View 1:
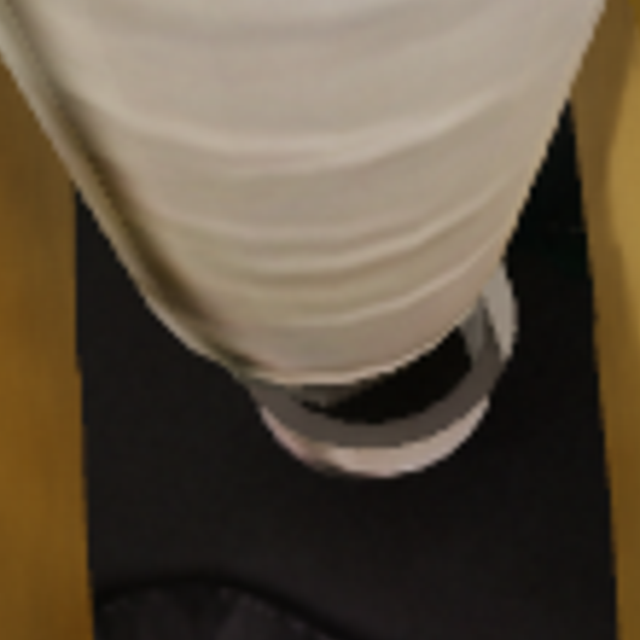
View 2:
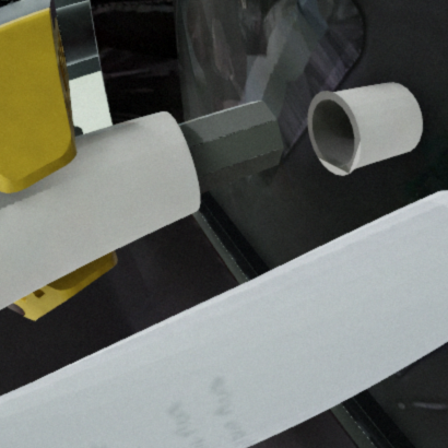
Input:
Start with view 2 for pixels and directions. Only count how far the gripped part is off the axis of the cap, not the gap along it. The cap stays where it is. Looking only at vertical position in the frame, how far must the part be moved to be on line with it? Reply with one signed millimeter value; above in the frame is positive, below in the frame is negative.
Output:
-4.8 mm

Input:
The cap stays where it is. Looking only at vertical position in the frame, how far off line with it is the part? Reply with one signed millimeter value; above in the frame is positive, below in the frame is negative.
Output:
+4.8 mm
